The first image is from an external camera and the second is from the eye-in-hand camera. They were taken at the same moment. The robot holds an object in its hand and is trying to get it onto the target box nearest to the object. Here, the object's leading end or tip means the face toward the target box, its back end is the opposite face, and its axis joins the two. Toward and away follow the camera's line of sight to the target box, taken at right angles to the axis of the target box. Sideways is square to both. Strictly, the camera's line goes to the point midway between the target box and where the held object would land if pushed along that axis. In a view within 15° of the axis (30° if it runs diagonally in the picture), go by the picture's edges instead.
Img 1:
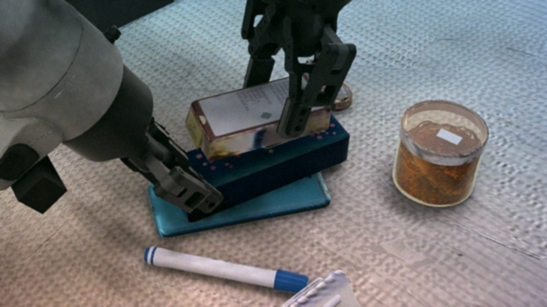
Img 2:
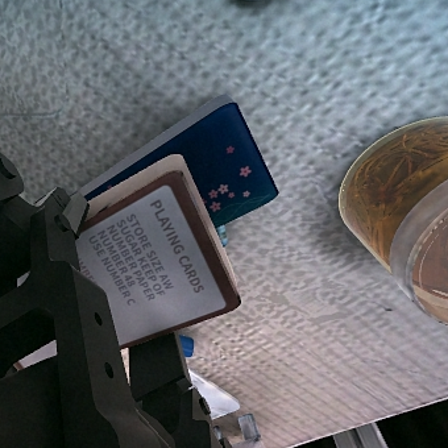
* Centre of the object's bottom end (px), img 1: [259, 125]
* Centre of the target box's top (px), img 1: [260, 146]
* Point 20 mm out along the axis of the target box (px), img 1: [260, 130]
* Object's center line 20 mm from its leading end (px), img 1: [260, 107]
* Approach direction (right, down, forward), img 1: [-0.03, 0.74, 0.67]
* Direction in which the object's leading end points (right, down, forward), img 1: [-0.06, 0.78, 0.63]
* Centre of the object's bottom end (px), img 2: [98, 266]
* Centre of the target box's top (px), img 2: [113, 233]
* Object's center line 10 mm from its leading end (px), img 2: [92, 279]
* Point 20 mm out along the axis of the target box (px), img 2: [103, 254]
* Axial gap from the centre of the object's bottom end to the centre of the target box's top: 27 mm
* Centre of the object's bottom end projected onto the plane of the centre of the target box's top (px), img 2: [111, 236]
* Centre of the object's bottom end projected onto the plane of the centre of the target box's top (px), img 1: [258, 148]
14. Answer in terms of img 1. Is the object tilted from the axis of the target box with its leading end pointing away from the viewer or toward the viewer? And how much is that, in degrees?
Toward, 3 degrees
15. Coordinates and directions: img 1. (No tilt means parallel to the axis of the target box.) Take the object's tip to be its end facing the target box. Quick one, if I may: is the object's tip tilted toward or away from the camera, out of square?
Toward
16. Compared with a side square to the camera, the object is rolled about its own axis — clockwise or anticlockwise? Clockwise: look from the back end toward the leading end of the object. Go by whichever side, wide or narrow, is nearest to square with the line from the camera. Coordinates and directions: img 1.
Anticlockwise
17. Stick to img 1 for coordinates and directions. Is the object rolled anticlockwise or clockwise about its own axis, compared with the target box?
Clockwise
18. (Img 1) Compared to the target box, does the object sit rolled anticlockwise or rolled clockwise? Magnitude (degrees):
Clockwise, 3 degrees
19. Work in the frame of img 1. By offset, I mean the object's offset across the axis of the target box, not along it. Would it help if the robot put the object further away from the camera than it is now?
Yes
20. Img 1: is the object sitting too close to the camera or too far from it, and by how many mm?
too close to the camera, 2 mm
